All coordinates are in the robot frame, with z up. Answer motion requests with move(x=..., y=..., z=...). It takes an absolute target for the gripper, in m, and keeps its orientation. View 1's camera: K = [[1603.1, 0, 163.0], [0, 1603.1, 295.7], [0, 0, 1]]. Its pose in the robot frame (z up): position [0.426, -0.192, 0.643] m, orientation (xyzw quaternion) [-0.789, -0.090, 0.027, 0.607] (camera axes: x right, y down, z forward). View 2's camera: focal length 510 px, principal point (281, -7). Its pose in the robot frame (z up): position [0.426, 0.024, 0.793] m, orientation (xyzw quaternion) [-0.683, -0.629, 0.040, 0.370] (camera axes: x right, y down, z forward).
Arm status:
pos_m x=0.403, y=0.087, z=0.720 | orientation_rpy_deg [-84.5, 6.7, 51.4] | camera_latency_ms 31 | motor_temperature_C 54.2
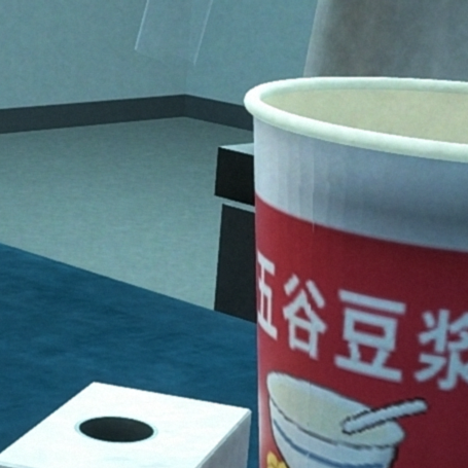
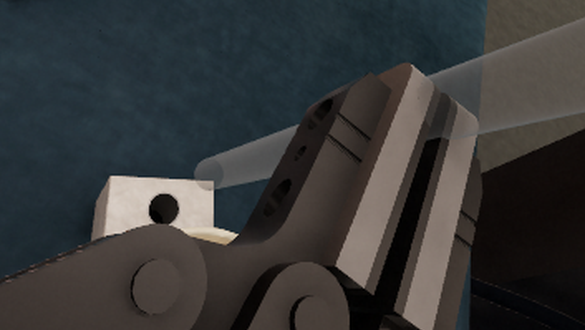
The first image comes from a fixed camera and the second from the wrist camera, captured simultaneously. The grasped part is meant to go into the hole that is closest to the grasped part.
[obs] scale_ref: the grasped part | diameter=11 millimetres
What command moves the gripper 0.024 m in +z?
move(x=0.403, y=0.087, z=0.744)
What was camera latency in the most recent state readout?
31 ms
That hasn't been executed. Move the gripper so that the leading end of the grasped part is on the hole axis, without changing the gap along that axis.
move(x=0.398, y=0.088, z=0.720)
